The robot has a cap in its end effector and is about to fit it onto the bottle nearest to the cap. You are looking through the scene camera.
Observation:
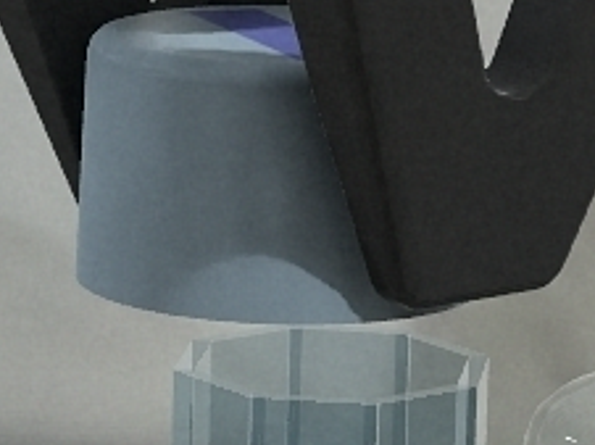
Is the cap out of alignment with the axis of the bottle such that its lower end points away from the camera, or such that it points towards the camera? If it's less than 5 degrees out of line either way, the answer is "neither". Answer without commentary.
neither

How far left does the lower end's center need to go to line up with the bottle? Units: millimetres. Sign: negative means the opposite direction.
-4

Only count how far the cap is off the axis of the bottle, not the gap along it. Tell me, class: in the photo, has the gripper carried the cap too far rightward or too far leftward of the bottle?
It has carried it too far leftward.

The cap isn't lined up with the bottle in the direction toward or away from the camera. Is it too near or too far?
Too far

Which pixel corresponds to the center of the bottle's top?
(332, 362)

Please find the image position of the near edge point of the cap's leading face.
(277, 324)

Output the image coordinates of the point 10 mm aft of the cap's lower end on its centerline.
(284, 138)

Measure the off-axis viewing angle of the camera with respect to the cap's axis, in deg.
77.6

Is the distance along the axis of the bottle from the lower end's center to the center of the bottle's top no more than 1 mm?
no

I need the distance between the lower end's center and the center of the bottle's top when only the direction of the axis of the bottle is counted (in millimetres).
5

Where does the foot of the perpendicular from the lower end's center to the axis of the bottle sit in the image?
(334, 287)

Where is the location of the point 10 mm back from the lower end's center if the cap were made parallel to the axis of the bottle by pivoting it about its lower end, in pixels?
(283, 139)

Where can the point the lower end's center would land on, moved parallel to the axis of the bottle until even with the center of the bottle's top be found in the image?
(277, 353)
